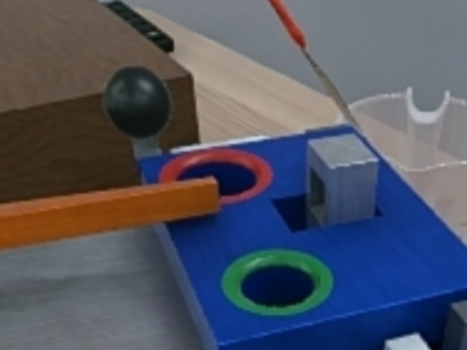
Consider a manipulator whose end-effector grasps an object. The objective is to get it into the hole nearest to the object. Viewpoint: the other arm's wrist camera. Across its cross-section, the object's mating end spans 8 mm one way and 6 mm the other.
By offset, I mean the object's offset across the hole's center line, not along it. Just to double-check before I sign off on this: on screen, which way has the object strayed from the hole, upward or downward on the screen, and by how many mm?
Upward, 4.8 mm
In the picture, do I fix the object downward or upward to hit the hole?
Fix it downward in the picture.
